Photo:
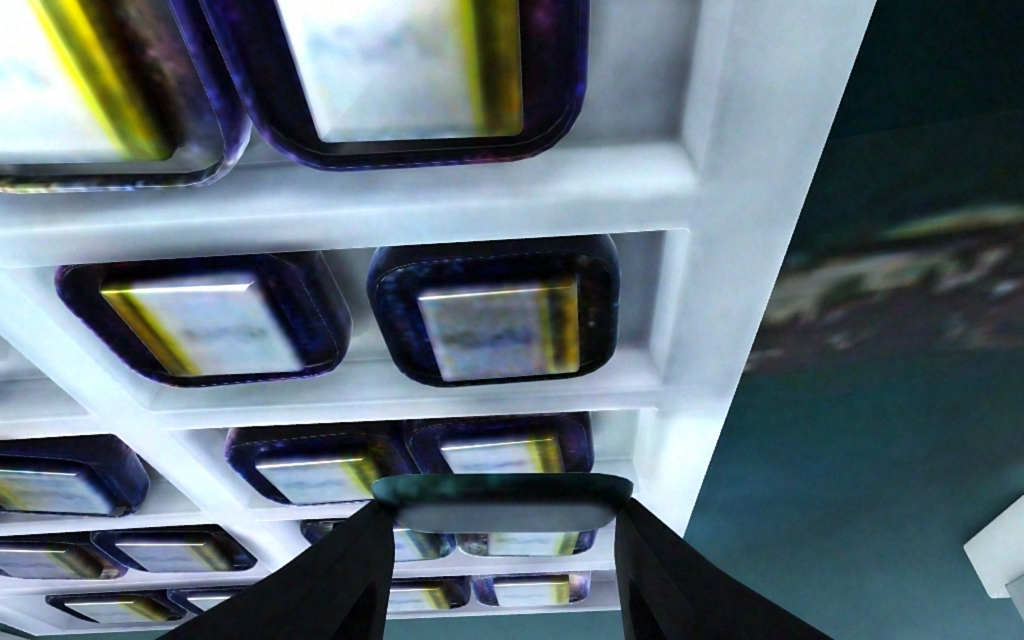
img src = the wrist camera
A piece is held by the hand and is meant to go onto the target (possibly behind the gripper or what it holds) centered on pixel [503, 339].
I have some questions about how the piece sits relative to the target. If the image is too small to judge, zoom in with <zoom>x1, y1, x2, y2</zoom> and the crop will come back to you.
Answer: <zoom>340, 200, 780, 640</zoom>
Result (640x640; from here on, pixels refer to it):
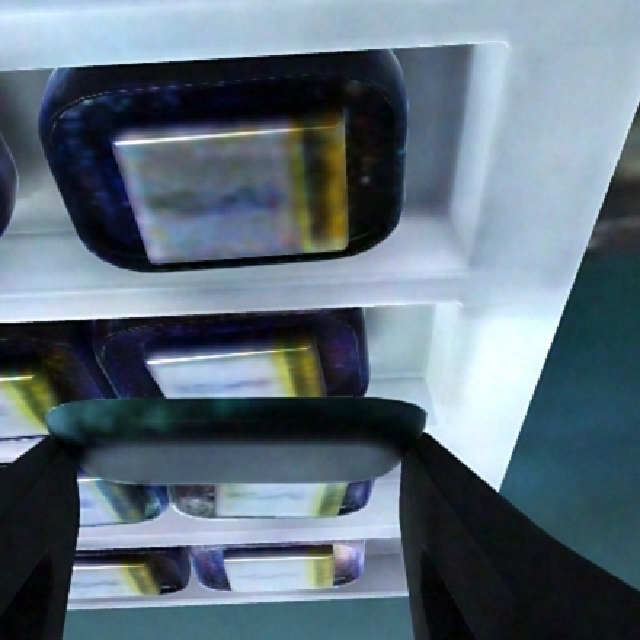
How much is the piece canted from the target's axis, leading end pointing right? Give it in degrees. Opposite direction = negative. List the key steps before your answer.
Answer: Leading end at (238, 433)
10 mm back along its center line: (237, 515)
If it were straight, that would be at (238, 510)
The difference has a component of 0.9 px left
At about 8.04 px/mm, that's 0.9 / 8.04 = 0.1 mm
Its back end leans asin(0.1 / 10) = 1° that way, so its leading end points right
Final answer: 1
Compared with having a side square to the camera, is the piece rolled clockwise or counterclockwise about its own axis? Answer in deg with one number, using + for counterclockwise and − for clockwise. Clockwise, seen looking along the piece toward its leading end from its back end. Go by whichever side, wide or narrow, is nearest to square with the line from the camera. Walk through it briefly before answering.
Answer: Across its leading end, its midline runs from (61, 434) to (414, 432)
Square to the camera, that would run from (61, 434) to (414, 433)
So it's rolled about 1° counterclockwise
Final answer: 1
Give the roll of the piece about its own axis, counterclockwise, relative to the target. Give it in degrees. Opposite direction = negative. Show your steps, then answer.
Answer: Across its leading end, its midline runs from (61, 434) to (414, 432)
Matched to the target, that would run from (65, 438) to (416, 428)
So it's rolled about 5° clockwise
Final answer: -5
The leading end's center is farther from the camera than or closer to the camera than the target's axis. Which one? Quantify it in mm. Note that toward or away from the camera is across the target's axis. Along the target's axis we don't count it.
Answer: farther, 19.2 mm
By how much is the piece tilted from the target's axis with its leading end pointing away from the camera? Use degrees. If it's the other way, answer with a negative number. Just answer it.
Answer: -13
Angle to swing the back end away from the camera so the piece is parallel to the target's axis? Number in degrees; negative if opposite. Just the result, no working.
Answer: -13
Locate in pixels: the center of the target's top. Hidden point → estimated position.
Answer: (237, 203)
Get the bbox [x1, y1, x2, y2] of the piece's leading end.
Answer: [26, 395, 442, 461]
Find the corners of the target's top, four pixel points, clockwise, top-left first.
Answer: (105, 142), (346, 121), (350, 254), (148, 270)
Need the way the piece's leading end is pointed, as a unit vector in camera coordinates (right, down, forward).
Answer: [-0.01, -0.88, 0.48]
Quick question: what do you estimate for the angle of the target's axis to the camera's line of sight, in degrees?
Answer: 50°
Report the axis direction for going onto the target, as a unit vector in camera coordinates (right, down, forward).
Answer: [-0.02, -0.75, 0.67]
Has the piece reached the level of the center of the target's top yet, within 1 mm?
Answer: no
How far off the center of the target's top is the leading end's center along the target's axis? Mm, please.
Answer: 23.3 mm
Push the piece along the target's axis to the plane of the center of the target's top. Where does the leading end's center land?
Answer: (236, 285)
